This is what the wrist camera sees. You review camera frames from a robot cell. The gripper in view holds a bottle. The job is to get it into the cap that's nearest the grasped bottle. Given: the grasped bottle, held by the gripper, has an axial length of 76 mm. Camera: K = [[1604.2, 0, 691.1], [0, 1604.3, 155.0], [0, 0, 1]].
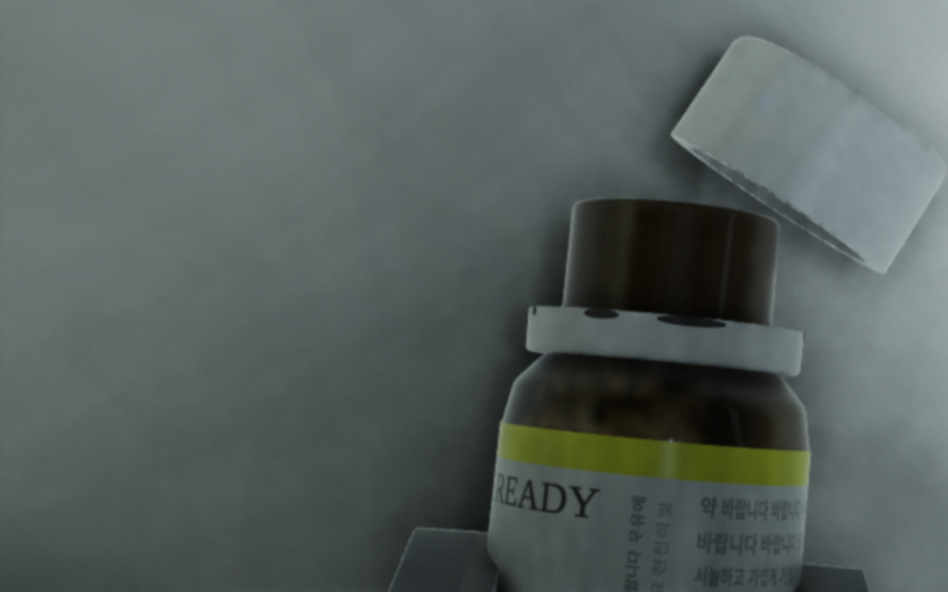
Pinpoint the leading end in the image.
(676, 212)
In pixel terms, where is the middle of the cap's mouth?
(776, 204)
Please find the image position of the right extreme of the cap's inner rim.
(865, 262)
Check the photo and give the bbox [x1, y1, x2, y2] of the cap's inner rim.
[688, 146, 865, 262]
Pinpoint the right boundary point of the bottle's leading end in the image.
(779, 222)
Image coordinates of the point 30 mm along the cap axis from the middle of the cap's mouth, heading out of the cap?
(581, 502)
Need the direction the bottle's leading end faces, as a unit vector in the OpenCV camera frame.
[0.09, -0.98, 0.15]
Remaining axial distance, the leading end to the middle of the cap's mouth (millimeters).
5.4 mm
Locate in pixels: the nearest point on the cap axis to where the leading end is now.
(741, 257)
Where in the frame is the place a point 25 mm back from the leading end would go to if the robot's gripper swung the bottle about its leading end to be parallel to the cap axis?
(501, 480)
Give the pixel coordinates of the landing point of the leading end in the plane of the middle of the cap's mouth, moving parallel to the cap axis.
(714, 155)
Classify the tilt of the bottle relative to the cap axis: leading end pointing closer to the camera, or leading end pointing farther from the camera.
farther
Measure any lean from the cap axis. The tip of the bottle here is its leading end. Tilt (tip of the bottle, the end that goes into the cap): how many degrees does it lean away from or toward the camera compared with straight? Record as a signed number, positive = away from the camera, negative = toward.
5.6°
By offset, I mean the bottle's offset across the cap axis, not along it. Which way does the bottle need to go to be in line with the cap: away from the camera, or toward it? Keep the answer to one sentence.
It needs to go away from the camera.
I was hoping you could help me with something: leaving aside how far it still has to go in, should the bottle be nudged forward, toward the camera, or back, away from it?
back
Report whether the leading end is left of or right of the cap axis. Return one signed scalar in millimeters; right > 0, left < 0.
-6.5
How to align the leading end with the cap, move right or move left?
right
